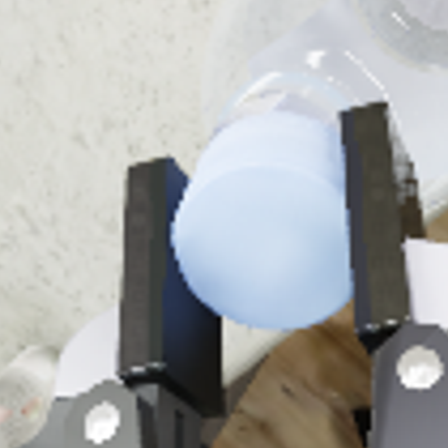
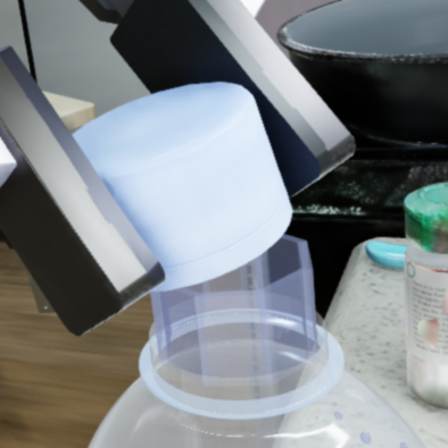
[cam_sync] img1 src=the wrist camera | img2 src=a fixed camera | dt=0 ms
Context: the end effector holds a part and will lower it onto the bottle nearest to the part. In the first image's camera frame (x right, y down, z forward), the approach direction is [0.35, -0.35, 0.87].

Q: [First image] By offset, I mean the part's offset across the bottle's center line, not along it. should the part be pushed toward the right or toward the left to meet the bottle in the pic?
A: toward the left

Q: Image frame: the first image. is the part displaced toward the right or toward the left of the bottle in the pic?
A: toward the right

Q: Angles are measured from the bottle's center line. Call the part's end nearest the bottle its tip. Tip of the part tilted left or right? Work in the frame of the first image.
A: Left

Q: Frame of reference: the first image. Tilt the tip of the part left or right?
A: Right

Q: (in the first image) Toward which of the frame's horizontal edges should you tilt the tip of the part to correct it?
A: Toward the bottom edge

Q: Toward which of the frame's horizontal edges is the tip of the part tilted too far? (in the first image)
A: Toward the top edge
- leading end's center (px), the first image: [282, 195]
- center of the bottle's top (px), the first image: [259, 182]
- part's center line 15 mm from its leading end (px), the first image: [271, 240]
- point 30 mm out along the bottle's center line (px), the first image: [190, 258]
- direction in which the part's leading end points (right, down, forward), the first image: [0.16, -0.42, 0.90]
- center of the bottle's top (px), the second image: [228, 259]
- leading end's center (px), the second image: [187, 237]
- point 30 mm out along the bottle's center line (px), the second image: [208, 66]
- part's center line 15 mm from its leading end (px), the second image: [154, 147]
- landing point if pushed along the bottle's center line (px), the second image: [191, 271]
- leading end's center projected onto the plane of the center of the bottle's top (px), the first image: [293, 183]

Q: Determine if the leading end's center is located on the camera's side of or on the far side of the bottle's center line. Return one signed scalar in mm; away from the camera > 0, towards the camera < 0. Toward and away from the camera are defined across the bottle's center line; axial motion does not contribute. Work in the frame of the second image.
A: -3.0

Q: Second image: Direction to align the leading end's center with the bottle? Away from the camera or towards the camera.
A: away
